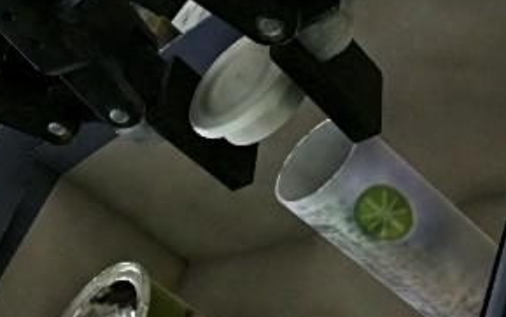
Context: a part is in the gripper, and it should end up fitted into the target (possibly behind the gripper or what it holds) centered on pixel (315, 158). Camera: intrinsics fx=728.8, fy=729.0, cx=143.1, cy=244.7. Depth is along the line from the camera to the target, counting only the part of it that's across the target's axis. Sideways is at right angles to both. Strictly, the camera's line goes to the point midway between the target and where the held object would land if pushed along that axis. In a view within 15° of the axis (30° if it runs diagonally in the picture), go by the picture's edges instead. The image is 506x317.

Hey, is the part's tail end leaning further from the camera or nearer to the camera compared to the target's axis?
nearer
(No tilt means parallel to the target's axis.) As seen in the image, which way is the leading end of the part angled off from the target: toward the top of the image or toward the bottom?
bottom
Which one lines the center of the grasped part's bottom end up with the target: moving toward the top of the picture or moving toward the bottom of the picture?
down
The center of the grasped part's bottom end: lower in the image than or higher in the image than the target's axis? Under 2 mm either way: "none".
higher
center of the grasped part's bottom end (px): [266, 102]
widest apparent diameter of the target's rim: 107 px
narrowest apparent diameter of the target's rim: 46 px
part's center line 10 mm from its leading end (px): [242, 77]
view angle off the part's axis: 61 degrees
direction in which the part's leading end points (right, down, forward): [0.69, 0.53, 0.49]
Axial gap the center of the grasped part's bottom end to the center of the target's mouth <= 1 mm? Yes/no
no
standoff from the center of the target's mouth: 21.4 mm
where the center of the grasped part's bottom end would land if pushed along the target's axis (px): [323, 150]
